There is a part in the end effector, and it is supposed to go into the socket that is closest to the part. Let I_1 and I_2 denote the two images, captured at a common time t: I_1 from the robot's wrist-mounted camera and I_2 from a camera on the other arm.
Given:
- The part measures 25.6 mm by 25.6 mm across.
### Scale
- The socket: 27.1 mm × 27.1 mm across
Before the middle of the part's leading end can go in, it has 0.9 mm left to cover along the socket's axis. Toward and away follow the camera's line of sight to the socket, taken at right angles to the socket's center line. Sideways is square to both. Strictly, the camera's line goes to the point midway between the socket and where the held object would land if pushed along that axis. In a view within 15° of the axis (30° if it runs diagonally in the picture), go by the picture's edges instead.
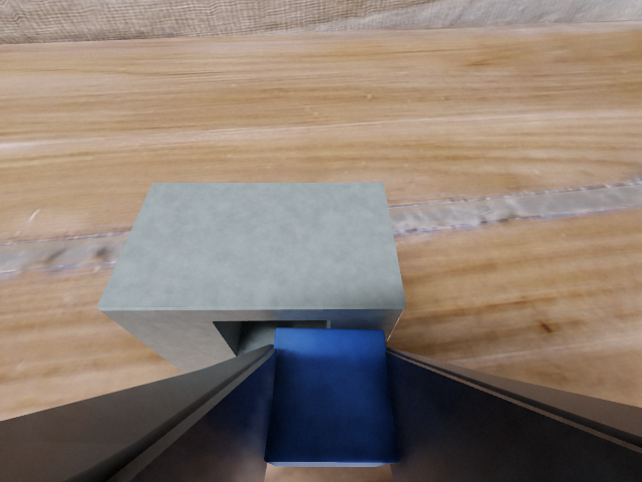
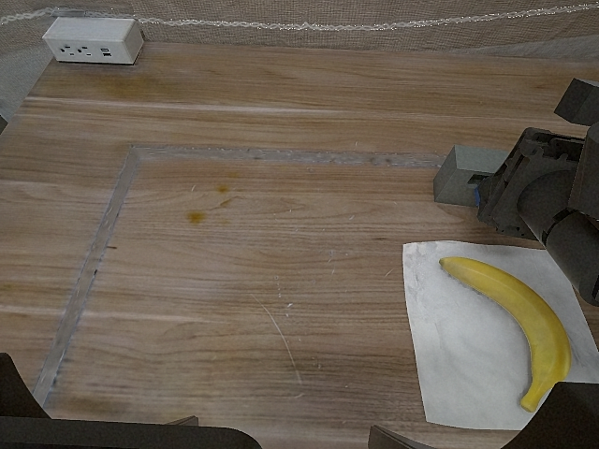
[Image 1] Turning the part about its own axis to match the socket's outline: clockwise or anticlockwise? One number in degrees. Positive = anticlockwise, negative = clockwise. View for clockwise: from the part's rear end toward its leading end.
2
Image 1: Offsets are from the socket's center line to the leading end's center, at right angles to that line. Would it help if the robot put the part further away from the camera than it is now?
No
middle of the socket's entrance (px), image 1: (277, 340)
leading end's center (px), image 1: (327, 346)
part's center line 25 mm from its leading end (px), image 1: (328, 461)
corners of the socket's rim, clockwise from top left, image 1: (211, 321), (330, 320), (327, 356), (236, 356)
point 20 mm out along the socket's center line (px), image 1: (270, 429)
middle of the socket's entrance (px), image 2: (479, 182)
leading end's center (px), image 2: (489, 185)
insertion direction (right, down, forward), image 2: [0.15, -0.86, 0.49]
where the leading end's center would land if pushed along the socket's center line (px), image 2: (489, 184)
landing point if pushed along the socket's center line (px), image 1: (327, 342)
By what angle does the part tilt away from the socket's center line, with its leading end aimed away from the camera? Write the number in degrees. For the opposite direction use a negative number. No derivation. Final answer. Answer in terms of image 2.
1
